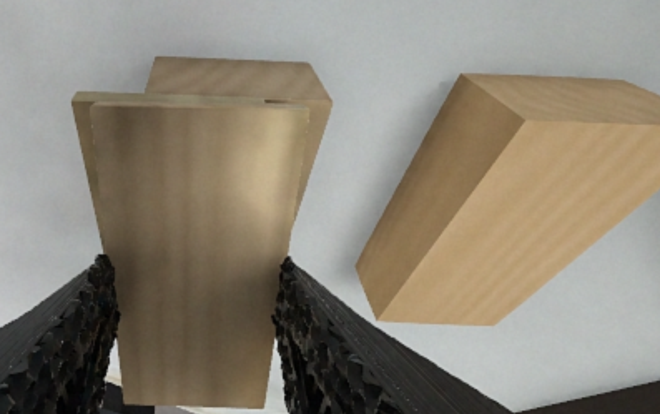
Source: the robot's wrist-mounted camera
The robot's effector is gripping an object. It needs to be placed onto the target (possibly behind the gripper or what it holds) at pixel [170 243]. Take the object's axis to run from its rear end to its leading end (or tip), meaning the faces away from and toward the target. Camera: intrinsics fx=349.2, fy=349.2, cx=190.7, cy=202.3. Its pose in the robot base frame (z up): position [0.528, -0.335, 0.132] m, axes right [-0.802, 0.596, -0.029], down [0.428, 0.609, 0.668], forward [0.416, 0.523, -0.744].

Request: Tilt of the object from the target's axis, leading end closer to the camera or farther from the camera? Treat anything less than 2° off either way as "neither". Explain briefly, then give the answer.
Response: Leading end at [196, 277]
10 mm back along its center line: [195, 301]
If it were straight, that would be at [195, 308]
The difference has a component of 5.8 px closer to the camera
At about 2.07 px/mm, that's 5.8 / 2.07 = 2.8 mm
Its rear end leans asin(2.8 / 10) = 16° that way, so its leading end points farther from the camera
Answer: Farther
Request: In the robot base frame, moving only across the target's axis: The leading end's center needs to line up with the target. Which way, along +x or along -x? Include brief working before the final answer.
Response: Move right ≈ -8.5 mm, along [-0.77, 0.64, 0.00]
Move farther from the camera ≈ 4.2 mm, along [0.64, 0.77, 0.00]
x: -8.5 × -0.77 + 4.2 × 0.64 = 9.2 mm
Answer: +x
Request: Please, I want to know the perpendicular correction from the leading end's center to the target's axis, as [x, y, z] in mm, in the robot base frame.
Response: [9.2, -2.2, 0.0]
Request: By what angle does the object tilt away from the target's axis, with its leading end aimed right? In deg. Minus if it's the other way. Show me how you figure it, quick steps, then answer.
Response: Leading end at [196, 277]
10 mm back along its center line: [195, 301]
If it were straight, that would be at [195, 308]
The difference has a component of 0.7 px left
At about 3.76 px/mm, that's 0.7 / 3.76 = 0.2 mm
Its rear end leans asin(0.2 / 10) = 1° that way, so its leading end points right
Answer: 1
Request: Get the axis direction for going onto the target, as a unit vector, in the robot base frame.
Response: [0.00, 0.00, -1.00]
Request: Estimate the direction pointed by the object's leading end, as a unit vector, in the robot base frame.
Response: [0.16, 0.23, -0.96]
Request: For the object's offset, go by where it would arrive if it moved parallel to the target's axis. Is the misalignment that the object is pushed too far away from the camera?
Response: No
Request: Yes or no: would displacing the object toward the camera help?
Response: No
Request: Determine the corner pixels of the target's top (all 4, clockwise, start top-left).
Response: [68, 100], [269, 108], [227, 323], [116, 319]
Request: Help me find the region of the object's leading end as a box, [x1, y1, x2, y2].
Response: [96, 100, 304, 393]
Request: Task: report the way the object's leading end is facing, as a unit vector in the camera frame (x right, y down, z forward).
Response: [0.03, -0.43, 0.90]
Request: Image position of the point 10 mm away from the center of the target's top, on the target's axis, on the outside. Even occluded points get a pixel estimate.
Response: [168, 268]
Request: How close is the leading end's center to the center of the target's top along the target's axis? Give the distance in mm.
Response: 15.9 mm
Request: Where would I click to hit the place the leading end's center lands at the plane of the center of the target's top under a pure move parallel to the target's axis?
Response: [197, 236]
